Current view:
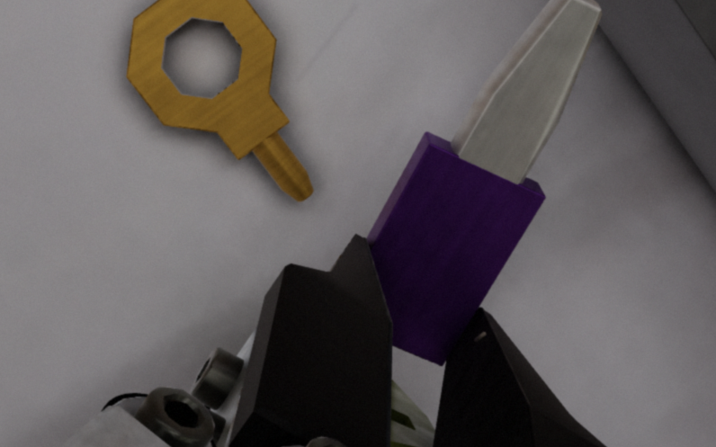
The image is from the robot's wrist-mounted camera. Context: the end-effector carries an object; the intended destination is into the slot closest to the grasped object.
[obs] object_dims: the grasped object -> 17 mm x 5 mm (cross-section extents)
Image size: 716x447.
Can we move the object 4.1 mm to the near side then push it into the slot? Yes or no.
No. Tilt the object's rear end 4° left and 15° to the far side, pivoting on its leading end. Turn it 3° clockwise, as seen from its rear end. Then make that move, and guide it straight in.
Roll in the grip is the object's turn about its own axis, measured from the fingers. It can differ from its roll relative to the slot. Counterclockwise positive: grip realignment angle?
-6°
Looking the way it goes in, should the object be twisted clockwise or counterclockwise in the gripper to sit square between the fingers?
It should be twisted clockwise in the gripper.
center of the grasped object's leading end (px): (385, 335)
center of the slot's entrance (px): (353, 397)
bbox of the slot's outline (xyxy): [291, 364, 416, 431]
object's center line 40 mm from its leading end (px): (533, 81)
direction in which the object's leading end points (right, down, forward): [-0.43, 0.83, 0.34]
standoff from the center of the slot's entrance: 8.8 mm
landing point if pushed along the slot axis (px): (358, 392)
